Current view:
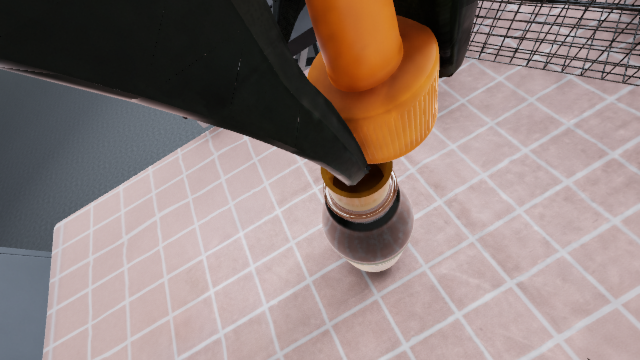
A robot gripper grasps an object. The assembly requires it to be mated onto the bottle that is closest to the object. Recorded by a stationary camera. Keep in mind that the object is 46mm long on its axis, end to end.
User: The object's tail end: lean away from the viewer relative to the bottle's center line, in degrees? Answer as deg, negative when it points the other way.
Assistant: -2

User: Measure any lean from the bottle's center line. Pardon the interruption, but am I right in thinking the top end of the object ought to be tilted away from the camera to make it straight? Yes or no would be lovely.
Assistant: Yes

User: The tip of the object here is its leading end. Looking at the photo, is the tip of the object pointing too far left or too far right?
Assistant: It's pointing too far right.

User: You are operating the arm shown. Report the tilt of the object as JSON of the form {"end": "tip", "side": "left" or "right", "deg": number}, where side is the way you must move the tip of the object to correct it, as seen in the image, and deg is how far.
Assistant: {"end": "tip", "side": "left", "deg": 10}

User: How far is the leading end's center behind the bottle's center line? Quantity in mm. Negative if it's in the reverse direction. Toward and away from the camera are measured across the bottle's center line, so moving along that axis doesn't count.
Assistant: 6.5
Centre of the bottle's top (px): (355, 164)
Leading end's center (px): (378, 116)
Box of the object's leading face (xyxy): [329, 73, 437, 164]
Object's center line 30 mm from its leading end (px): (349, 19)
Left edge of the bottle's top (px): (320, 168)
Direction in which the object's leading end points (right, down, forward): [0.39, 0.36, 0.84]
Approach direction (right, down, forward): [0.23, 0.41, 0.88]
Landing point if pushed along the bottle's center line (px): (378, 145)
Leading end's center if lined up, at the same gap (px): (349, 138)
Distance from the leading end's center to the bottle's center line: 10.9 mm
